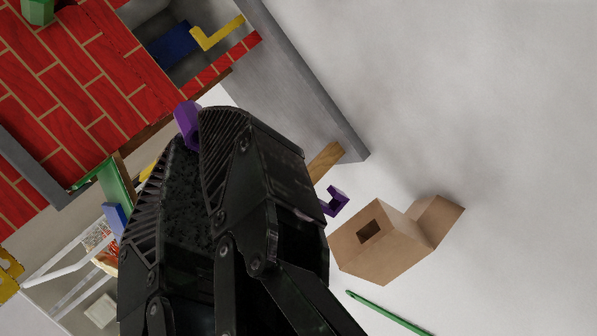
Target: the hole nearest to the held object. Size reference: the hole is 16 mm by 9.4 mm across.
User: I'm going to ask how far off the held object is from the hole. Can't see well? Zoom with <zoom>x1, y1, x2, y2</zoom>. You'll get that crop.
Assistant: <zoom>290, 170, 410, 290</zoom>
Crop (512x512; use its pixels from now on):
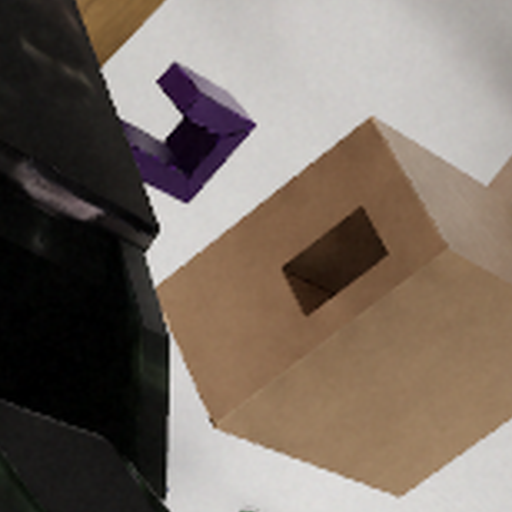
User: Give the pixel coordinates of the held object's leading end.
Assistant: (209, 149)
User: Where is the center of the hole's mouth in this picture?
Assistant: (333, 261)
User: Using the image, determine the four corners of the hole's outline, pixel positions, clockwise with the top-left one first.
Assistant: (280, 268), (361, 204), (389, 254), (305, 318)
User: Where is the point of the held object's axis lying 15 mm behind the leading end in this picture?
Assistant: (138, 110)
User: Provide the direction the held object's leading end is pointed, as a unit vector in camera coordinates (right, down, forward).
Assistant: [0.67, 0.39, 0.63]
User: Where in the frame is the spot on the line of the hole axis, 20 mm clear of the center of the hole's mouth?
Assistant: (258, 222)
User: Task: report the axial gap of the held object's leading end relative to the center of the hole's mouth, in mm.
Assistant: 34.9 mm
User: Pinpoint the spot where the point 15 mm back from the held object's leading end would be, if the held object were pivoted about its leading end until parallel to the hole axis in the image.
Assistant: (143, 113)
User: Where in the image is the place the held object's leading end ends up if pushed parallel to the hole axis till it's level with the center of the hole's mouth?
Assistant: (344, 222)
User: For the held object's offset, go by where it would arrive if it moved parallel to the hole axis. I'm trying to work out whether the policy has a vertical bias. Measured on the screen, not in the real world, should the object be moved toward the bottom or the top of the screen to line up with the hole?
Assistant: Bottom
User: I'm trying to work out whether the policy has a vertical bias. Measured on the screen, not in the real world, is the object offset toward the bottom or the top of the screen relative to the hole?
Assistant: Top
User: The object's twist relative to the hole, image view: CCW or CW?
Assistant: CCW
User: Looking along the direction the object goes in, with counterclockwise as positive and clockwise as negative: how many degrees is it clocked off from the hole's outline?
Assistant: 11°
